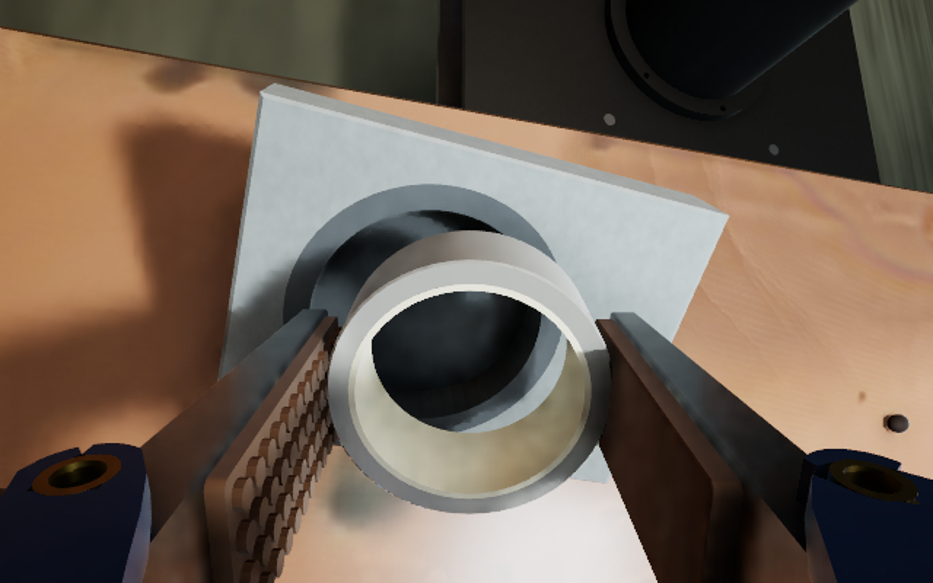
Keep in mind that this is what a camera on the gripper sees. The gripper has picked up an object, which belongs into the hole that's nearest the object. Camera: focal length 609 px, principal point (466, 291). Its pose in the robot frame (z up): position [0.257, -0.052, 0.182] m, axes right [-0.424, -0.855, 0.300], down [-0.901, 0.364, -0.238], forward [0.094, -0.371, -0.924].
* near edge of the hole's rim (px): (402, 212)
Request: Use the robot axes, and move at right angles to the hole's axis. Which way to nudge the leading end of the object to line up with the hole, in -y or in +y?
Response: +y
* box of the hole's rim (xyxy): [309, 210, 541, 417]
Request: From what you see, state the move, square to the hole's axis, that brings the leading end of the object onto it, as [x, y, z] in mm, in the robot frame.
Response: [2.9, 6.1, -1.1]
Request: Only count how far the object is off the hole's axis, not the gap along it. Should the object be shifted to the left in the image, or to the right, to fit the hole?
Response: It should be shifted to the left.
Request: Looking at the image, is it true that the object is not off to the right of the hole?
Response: No
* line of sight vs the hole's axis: 27 deg
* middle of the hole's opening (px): (428, 322)
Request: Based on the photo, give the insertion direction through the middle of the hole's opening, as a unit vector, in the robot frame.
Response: [0.51, -0.37, -0.78]
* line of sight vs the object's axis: 25 deg
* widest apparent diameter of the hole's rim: 233 px
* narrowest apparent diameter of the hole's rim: 206 px
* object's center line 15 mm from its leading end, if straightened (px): (481, 393)
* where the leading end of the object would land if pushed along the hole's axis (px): (461, 322)
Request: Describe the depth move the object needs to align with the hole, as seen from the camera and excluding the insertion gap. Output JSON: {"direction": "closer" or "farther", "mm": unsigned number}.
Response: {"direction": "closer", "mm": 2}
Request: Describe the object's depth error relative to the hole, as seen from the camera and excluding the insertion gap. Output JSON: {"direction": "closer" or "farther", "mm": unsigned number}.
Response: {"direction": "farther", "mm": 2}
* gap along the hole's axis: 11 mm
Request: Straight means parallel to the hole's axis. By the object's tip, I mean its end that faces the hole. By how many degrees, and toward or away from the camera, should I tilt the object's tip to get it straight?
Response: 5 degrees, toward the camera.
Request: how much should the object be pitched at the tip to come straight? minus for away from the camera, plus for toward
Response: +5°
